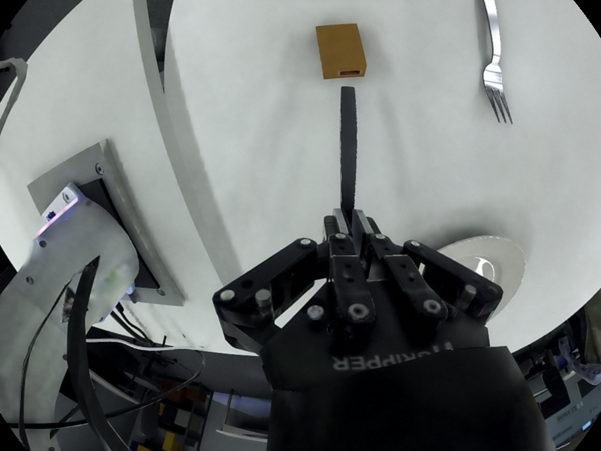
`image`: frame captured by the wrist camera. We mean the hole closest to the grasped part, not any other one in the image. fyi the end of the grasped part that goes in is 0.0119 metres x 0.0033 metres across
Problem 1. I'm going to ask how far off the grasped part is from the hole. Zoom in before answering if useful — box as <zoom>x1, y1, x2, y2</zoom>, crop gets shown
<zoom>290, 50, 390, 150</zoom>
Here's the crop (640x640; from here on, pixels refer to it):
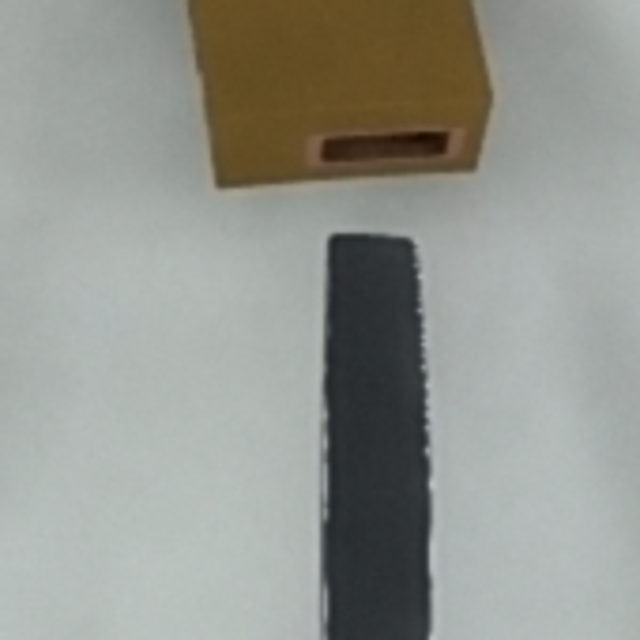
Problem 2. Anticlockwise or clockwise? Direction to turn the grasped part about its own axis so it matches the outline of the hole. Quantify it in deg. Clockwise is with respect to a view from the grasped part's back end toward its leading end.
5° anticlockwise
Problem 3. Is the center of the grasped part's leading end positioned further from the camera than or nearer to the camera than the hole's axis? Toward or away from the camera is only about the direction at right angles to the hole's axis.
nearer
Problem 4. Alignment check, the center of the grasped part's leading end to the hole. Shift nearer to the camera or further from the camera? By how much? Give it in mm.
3.5 mm further
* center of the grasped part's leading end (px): (371, 240)
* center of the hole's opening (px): (385, 146)
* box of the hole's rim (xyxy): [321, 130, 450, 163]
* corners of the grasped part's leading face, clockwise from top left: (328, 231), (418, 237), (413, 249), (325, 243)
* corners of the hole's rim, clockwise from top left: (321, 138), (450, 130), (445, 156), (321, 163)
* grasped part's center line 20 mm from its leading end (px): (375, 398)
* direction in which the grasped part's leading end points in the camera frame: [0.02, -0.99, -0.11]
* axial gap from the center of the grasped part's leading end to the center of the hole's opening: 14.1 mm
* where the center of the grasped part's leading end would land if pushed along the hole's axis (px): (353, 137)
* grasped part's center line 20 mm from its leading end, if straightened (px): (396, 398)
